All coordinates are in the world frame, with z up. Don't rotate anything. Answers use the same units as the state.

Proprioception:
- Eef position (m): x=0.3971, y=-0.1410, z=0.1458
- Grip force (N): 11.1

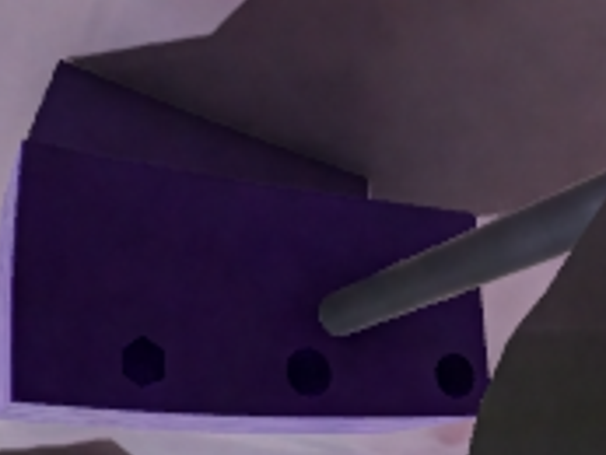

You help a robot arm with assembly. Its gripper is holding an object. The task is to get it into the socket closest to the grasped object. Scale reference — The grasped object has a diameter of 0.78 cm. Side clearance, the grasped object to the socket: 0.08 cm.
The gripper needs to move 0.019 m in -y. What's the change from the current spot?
x=0.0000, y=-0.0190, z=0.0000
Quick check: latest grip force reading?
11.1 N
